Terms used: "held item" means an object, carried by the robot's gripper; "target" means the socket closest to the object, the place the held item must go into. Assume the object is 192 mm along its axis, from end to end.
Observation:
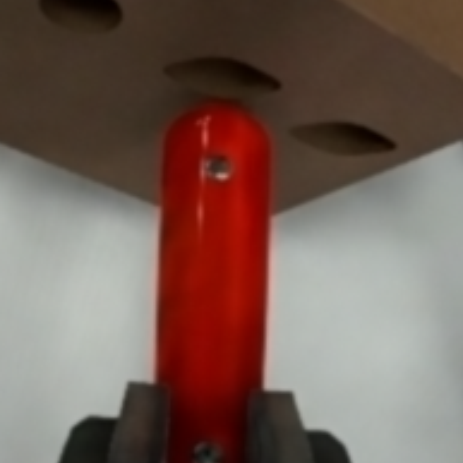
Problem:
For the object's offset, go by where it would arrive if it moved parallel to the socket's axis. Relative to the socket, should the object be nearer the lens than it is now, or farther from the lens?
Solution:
Nearer
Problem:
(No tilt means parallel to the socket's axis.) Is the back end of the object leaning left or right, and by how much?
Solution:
Right, 5°
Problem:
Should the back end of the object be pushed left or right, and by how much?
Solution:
Left, 5°
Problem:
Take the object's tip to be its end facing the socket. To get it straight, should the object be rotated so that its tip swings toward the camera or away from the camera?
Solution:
Toward the camera
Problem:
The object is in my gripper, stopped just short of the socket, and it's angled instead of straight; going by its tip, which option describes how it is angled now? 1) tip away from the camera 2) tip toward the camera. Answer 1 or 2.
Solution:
1
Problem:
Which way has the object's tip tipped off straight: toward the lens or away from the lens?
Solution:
Away from the lens, by 6°.
